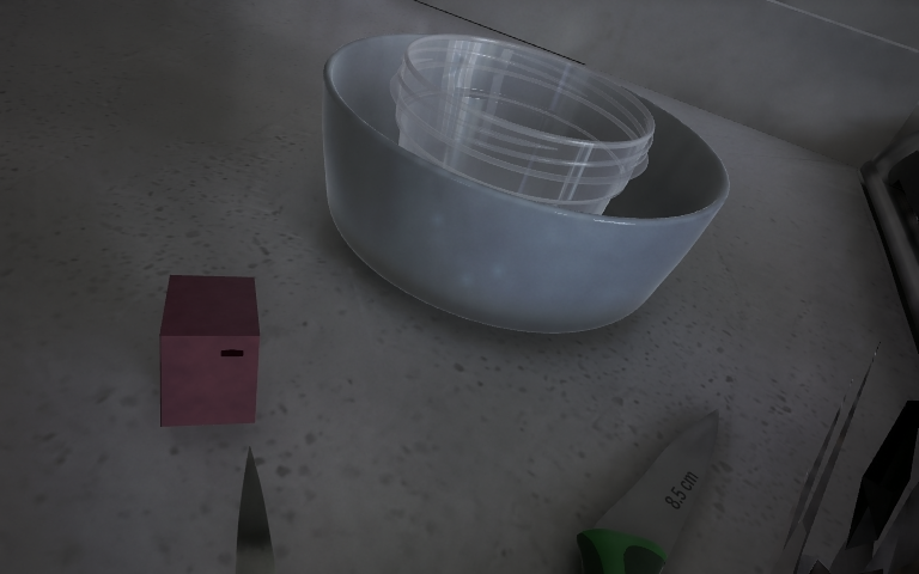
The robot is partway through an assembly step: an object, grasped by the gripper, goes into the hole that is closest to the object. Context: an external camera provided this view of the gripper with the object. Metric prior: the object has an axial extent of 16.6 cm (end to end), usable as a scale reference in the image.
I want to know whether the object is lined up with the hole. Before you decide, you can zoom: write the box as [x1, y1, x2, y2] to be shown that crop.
[100, 274, 400, 574]
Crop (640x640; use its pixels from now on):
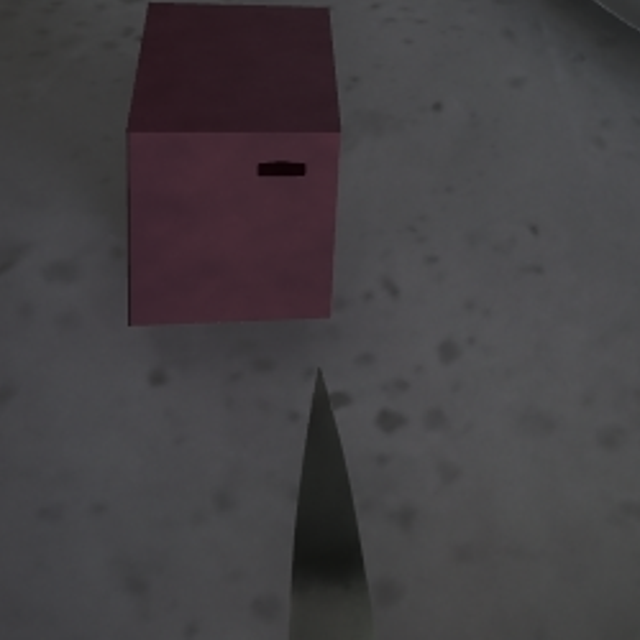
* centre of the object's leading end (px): [319, 369]
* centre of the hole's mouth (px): [281, 168]
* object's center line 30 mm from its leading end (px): [328, 586]
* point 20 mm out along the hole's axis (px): [283, 265]
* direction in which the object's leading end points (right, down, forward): [-0.30, -0.35, 0.89]
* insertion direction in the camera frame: [-0.30, -0.41, 0.86]
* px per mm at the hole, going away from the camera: 7.7
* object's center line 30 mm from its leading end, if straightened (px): [332, 605]
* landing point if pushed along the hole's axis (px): [309, 192]
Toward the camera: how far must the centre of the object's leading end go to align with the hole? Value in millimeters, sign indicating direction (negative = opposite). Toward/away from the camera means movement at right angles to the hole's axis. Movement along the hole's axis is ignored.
3.4
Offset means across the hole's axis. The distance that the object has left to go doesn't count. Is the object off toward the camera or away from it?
away
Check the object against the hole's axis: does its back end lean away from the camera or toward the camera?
toward
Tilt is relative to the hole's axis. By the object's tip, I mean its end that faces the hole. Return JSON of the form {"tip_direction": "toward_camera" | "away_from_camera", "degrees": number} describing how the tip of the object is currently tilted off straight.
{"tip_direction": "away_from_camera", "degrees": 4}
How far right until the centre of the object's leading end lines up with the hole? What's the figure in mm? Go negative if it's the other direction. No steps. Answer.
-2.9
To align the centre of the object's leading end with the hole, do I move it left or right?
left
